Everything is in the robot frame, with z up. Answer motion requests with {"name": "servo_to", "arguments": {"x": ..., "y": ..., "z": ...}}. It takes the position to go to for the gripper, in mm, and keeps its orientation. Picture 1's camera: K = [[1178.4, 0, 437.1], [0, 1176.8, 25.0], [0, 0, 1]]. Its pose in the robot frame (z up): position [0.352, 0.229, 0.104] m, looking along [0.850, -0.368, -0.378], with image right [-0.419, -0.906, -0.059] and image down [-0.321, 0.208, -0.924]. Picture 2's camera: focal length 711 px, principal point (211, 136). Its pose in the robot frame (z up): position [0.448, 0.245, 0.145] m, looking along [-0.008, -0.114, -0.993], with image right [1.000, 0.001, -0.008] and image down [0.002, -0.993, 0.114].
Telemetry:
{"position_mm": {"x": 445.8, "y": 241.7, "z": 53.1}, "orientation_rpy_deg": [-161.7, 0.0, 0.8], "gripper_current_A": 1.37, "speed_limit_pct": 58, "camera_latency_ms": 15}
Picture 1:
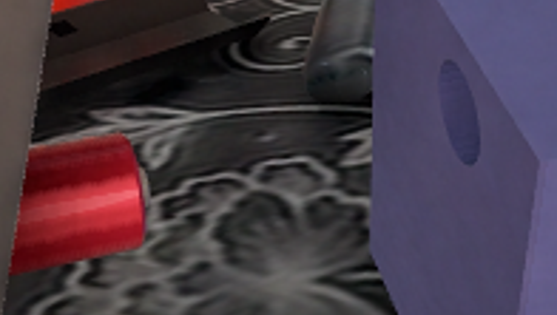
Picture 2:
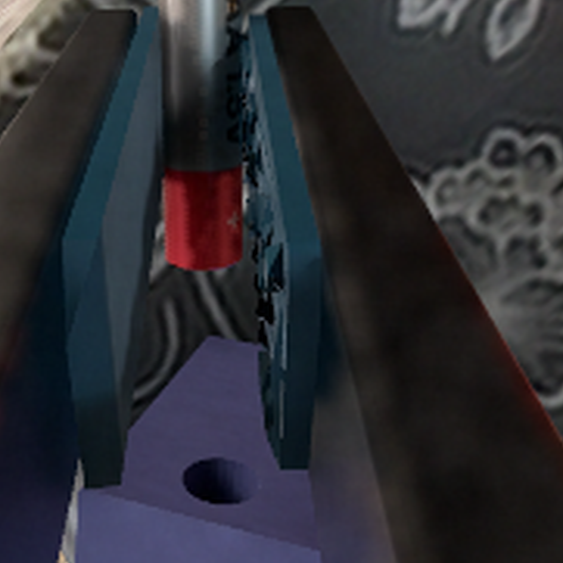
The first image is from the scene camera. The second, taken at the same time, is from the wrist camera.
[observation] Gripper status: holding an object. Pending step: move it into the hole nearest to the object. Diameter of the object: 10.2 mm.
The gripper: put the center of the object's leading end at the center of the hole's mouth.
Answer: {"name": "servo_to", "arguments": {"x": 448.1, "y": 210.2, "z": 51.1}}
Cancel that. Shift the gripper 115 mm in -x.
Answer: {"name": "servo_to", "arguments": {"x": 330.8, "y": 241.7, "z": 53.1}}
